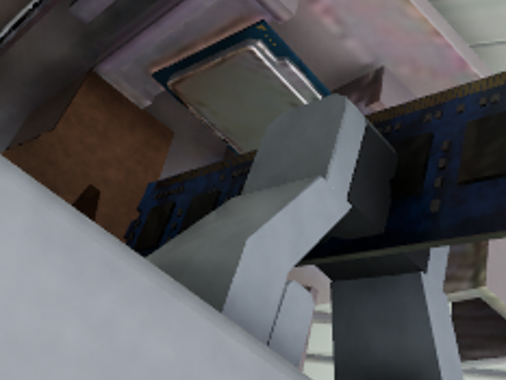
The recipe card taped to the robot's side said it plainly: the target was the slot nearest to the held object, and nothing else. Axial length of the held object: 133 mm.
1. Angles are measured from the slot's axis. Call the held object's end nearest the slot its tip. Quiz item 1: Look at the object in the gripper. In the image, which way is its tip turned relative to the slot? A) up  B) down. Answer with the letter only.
A

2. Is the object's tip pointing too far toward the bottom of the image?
No

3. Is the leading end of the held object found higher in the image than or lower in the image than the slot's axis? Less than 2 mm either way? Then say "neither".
Lower

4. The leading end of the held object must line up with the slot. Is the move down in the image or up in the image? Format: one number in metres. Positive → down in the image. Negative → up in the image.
-0.004

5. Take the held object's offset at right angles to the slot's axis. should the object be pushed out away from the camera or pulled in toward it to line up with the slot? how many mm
pulled in toward the camera, 3 mm

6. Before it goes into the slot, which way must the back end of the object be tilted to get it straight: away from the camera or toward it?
The back end must be tilted 2° away from the camera.

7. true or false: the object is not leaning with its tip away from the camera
false

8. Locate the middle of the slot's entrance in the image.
[69, 243]

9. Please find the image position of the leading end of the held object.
[127, 236]

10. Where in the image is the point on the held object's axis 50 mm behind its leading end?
[283, 199]

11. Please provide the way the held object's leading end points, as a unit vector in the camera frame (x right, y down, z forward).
[-0.66, 0.21, 0.72]

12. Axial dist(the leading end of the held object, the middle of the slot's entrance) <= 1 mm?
No

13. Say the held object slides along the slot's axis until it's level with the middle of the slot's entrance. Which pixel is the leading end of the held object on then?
[83, 253]
